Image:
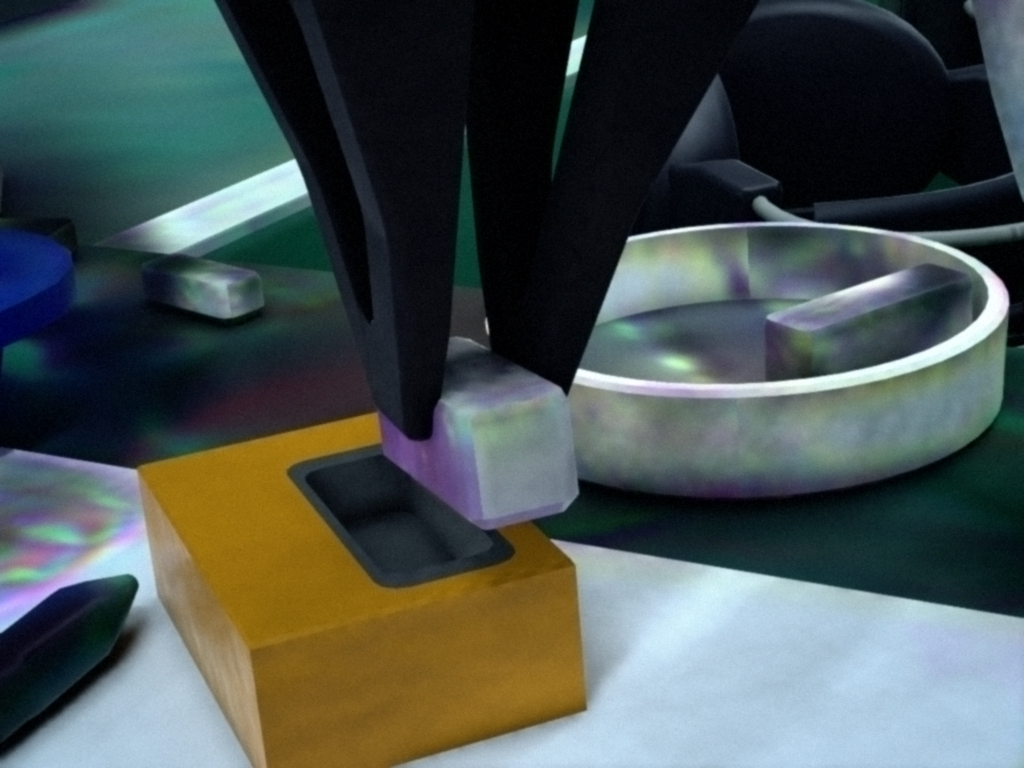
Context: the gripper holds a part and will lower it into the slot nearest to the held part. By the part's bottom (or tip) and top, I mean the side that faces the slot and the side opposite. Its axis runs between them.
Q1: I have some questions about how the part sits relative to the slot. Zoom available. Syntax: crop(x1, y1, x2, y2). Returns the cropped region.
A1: crop(150, 188, 730, 768)
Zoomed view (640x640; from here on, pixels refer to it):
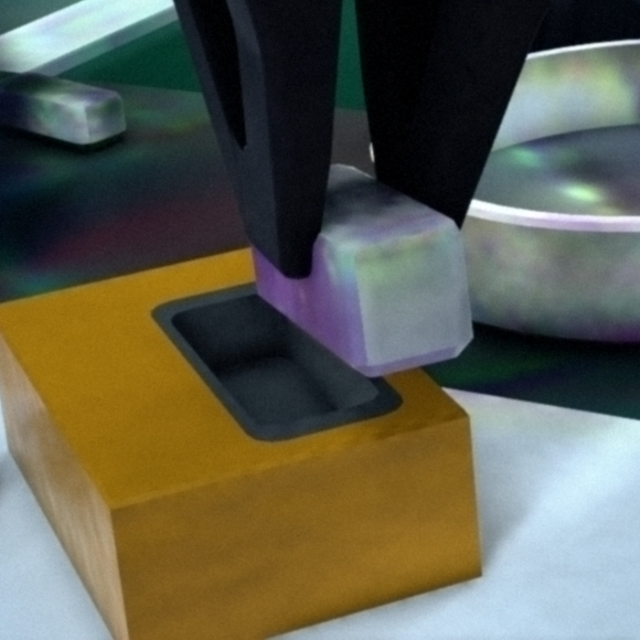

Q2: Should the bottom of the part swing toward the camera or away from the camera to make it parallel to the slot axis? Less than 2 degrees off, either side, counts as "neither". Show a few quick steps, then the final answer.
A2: Bottom at (361, 328)
10 mm back along its center line: (351, 248)
If it were straight, that would be at (354, 250)
The difference has a component of 3.3 px away from the camera
At about 3.18 px/mm, that's 3.3 / 3.18 = 1.0 mm
Its top leans asin(1.0 / 10) = 6° that way, so its bottom points toward the camera
Final answer: away

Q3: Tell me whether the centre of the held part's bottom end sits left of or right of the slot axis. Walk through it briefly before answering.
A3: Bottom at (361, 328), slot at (269, 354)
Gap along the axis ≈ 8.3 mm
Pushed straight in, it lands at (367, 392)
Its miss has a component of 93.6 px right
Scale that way ≈ 8.17 px/mm
Offset = 93.6 / 8.17 = 11.5 mm
Final answer: right

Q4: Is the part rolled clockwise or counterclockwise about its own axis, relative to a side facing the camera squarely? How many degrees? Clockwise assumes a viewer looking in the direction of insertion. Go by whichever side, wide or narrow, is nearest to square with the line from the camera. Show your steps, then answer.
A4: Across its bottom, its midline runs from (306, 342) to (416, 316)
Square to the camera, that would run from (302, 336) to (420, 321)
So it's rolled about 18° counterclockwise
Final answer: counterclockwise, 18 degrees

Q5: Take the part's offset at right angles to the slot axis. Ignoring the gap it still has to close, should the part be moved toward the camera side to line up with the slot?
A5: No

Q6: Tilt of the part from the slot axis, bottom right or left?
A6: right

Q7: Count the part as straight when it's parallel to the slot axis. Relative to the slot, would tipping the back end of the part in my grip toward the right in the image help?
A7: Yes

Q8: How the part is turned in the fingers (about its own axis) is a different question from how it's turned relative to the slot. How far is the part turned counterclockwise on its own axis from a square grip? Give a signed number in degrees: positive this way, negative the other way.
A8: -1
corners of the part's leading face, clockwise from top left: (257, 304), (361, 280), (478, 356), (361, 385)
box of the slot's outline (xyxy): [164, 288, 386, 429]
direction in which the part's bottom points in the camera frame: [0.12, 0.96, 0.26]
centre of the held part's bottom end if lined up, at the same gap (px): (262, 293)
